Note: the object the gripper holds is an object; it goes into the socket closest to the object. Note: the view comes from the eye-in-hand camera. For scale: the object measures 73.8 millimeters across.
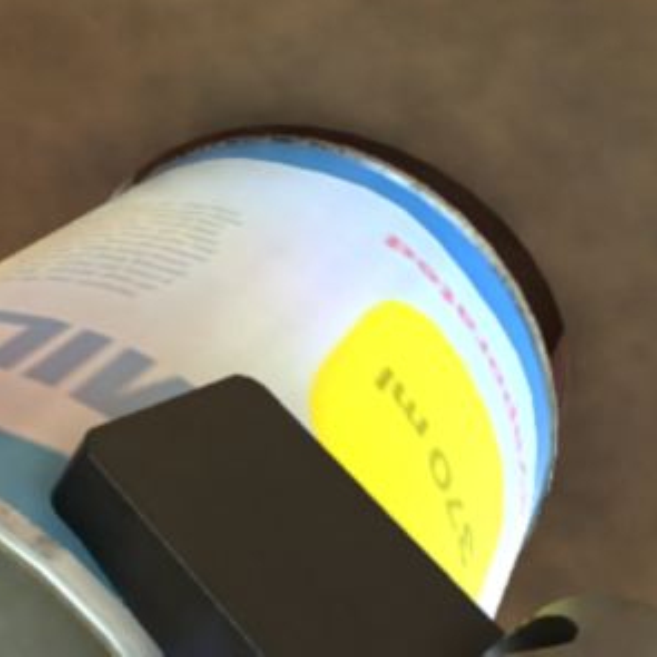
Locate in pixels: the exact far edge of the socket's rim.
(247, 529)

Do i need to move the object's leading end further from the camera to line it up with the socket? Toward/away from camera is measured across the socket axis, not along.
yes

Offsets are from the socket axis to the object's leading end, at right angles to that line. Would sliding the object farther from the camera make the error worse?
No

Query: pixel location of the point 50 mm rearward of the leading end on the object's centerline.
(140, 560)

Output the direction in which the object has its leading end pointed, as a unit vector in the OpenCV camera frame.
[0.42, -0.14, 0.90]

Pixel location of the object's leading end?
(295, 385)

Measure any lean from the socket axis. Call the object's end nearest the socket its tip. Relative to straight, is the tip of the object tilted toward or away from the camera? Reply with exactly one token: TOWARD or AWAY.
AWAY

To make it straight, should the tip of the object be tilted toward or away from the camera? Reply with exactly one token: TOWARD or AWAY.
TOWARD

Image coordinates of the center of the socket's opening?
(308, 351)

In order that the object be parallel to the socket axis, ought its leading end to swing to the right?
no

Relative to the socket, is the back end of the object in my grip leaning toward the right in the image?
No

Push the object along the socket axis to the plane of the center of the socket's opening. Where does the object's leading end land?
(309, 344)

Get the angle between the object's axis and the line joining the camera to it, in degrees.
31 degrees

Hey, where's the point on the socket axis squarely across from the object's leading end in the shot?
(294, 392)
